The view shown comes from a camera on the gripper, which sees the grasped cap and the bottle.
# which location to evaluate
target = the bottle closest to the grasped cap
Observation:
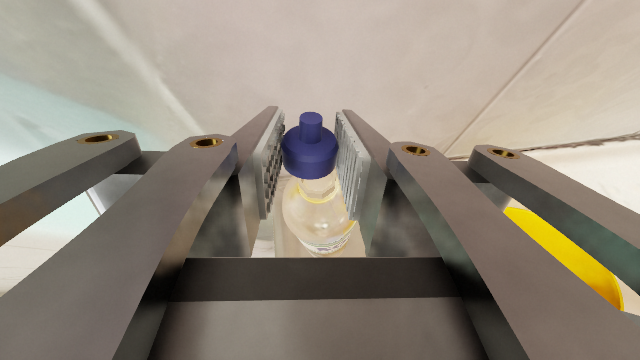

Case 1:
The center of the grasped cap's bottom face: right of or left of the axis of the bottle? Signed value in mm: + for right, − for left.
-2.5
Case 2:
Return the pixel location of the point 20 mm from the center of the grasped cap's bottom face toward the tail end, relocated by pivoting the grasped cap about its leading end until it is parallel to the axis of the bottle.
[304, 132]
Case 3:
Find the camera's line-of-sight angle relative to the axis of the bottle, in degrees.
27°
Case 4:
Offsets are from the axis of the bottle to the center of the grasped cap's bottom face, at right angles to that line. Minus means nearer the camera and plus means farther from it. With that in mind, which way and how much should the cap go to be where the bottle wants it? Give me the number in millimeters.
-3.5 mm
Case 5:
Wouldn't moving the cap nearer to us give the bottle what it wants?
Yes
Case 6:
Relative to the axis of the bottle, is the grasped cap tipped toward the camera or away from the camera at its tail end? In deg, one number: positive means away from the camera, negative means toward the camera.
16
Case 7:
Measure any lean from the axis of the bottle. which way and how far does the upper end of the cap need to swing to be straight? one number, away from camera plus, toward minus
-16°
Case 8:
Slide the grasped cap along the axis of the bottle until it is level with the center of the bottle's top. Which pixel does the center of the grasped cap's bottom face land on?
[311, 171]
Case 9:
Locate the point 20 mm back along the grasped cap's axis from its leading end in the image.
[310, 122]
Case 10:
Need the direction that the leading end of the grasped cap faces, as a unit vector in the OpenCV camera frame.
[-0.06, 0.67, 0.74]
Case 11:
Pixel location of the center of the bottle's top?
[317, 176]
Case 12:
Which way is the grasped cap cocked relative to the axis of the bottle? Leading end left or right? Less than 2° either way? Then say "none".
left
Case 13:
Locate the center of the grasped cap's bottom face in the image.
[309, 159]
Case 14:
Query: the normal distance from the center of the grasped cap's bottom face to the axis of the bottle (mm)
4.3 mm
